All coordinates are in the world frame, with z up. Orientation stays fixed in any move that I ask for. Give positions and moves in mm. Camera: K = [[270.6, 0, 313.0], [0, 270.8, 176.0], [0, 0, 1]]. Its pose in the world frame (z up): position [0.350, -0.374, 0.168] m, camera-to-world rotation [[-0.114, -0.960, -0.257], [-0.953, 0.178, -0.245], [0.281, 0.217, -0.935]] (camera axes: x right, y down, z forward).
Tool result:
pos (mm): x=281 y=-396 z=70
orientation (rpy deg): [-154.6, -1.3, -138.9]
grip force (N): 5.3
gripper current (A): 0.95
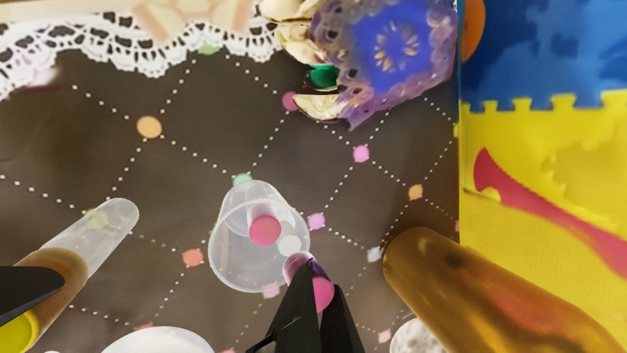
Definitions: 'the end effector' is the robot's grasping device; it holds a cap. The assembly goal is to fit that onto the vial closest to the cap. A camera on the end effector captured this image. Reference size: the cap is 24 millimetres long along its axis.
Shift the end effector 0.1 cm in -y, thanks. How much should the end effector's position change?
x=0 y=-1 z=0

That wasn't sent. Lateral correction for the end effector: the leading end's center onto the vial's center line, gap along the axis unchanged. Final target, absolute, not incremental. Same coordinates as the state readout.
x=283 y=-395 z=70

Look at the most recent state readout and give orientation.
[-154.6, -1.3, -138.9]
